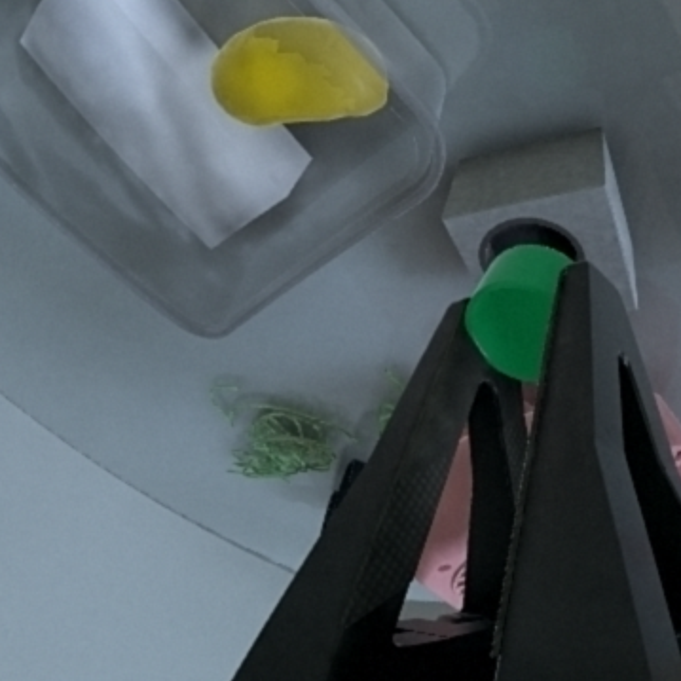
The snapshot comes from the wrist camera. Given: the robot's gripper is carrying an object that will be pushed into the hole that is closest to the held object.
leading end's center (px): x=539, y=295
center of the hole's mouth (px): x=531, y=261
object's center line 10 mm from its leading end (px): x=525, y=328
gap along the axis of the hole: 28 mm
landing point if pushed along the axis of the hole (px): x=547, y=205

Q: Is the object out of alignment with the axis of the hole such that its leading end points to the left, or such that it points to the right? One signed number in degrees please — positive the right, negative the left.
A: +12

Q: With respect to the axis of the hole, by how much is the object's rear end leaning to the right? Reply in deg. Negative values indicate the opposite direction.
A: -12

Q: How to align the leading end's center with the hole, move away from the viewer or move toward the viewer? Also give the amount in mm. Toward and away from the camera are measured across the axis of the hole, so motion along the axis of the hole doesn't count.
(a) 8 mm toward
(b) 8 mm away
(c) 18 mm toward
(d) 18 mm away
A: d

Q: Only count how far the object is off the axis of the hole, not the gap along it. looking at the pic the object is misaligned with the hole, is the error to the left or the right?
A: to the right

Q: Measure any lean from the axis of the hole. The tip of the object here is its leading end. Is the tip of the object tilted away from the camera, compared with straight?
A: Yes

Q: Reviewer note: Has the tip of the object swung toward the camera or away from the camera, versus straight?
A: The tip has swung 10° away from the camera.
